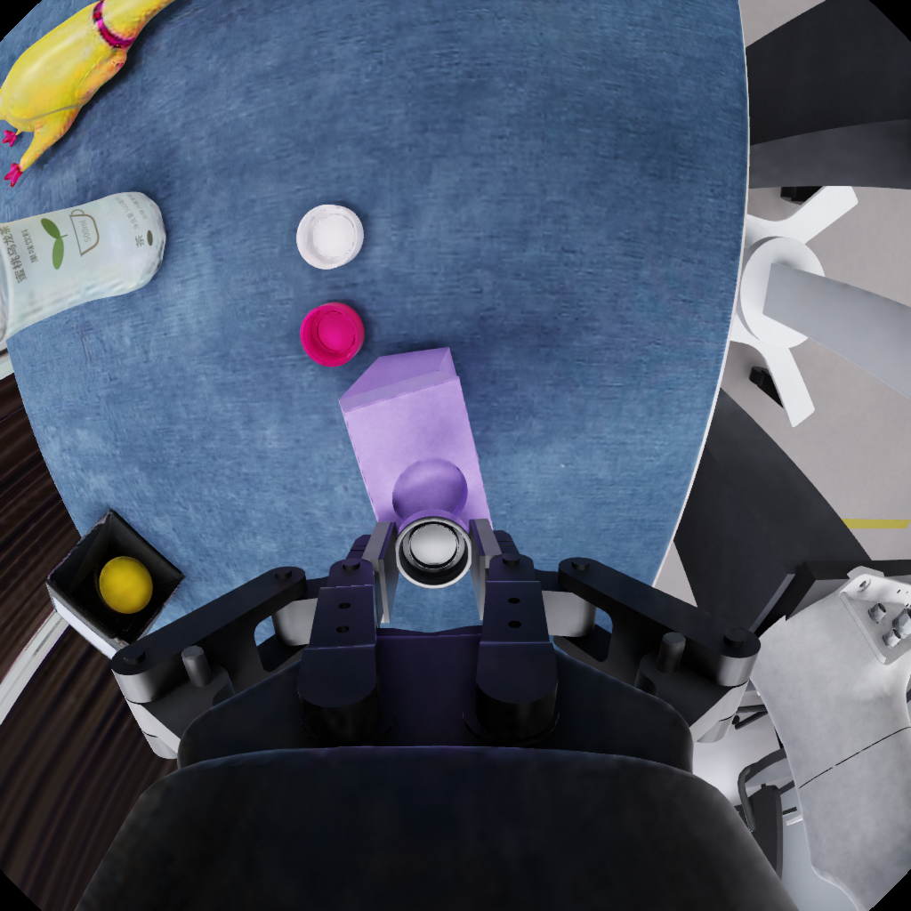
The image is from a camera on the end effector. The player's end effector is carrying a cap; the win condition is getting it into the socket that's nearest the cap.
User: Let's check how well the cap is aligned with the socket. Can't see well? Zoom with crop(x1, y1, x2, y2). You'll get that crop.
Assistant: crop(330, 430, 570, 670)
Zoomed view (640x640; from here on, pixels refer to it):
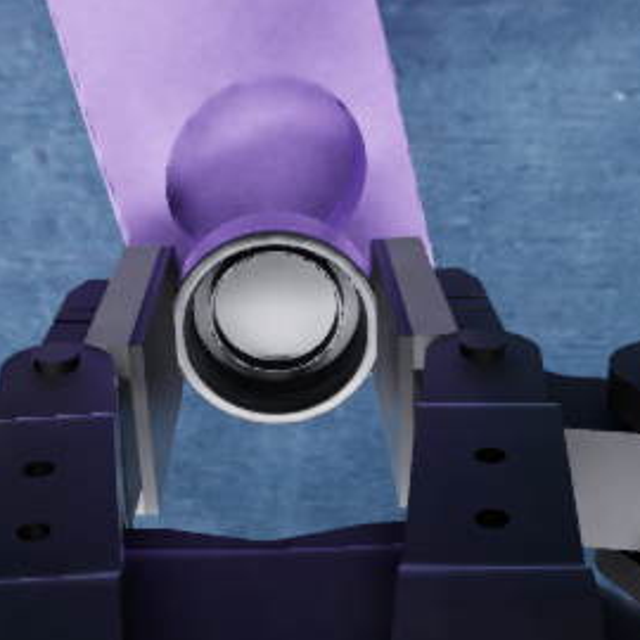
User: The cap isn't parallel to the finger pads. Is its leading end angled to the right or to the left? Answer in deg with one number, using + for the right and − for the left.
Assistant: 0
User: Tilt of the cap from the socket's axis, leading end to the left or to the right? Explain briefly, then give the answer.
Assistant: Leading end at (275, 303)
10 mm back along its center line: (275, 330)
If it were straight, that would be at (295, 334)
The difference has a component of 19.2 px to the left
At about 7.11 px/mm, that's 19.2 / 7.11 = 2.7 mm
Its tail end leans asin(2.7 / 10) = 16° that way, so its leading end points to the right
Final answer: Right
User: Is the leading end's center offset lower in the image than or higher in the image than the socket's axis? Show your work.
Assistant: Leading end at (275, 303), socket at (268, 176)
Gap along the axis ≈ 4.7 mm
Pushed straight in, it lands at (267, 289)
Its miss has a component of 112.6 px toward the bottom of the picture
Scale that way ≈ 6.28 px/mm
Offset = 112.6 / 6.28 = 17.9 mm
Final answer: Lower
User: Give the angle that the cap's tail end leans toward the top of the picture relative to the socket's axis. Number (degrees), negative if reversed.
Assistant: 5
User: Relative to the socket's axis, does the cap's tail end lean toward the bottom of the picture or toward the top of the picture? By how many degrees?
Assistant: 5° up
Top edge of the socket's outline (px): (266, 75)
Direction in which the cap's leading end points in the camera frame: [-0.05, -0.18, 0.98]
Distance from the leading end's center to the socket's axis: 17.9 mm
